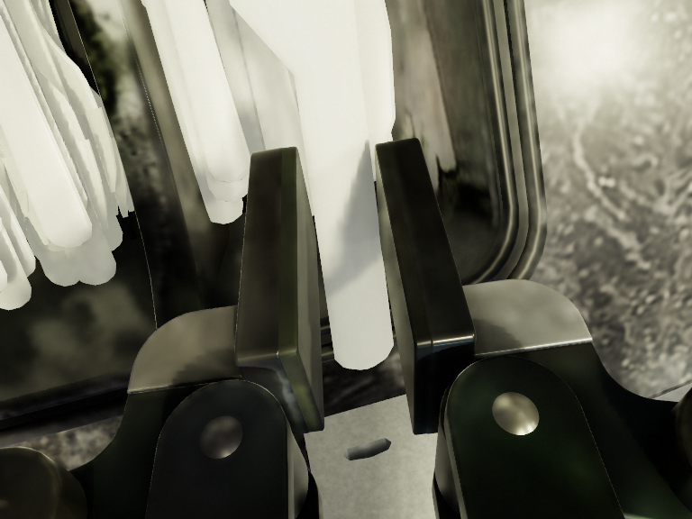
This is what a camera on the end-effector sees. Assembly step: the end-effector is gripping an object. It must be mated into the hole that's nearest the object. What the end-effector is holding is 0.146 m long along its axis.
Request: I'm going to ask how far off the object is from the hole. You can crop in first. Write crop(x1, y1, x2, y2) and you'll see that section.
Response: crop(250, 109, 660, 519)
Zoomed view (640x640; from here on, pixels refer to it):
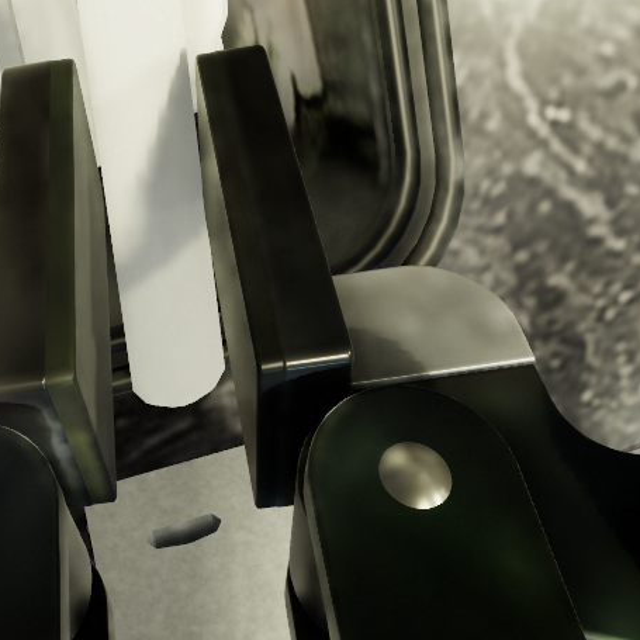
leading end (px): (184, 401)
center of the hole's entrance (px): (184, 532)
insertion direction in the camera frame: [0.12, 0.62, 0.78]
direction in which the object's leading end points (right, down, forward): [0.13, 0.72, 0.68]
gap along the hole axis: 66.1 mm

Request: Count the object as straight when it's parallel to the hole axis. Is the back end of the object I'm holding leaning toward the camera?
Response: No.

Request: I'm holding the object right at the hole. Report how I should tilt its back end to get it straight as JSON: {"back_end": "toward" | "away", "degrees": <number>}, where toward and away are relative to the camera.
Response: {"back_end": "toward", "degrees": 7.8}

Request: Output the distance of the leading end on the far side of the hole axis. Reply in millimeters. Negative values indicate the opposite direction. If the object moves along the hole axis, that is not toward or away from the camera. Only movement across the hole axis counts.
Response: -5.0

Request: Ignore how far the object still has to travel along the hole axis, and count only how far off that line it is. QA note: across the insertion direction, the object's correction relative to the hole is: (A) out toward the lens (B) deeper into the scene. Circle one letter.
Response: B

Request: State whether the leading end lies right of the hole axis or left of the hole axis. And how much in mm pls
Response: 4.7 mm right

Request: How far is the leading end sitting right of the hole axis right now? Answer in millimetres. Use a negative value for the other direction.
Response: 4.7
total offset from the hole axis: 6.9 mm
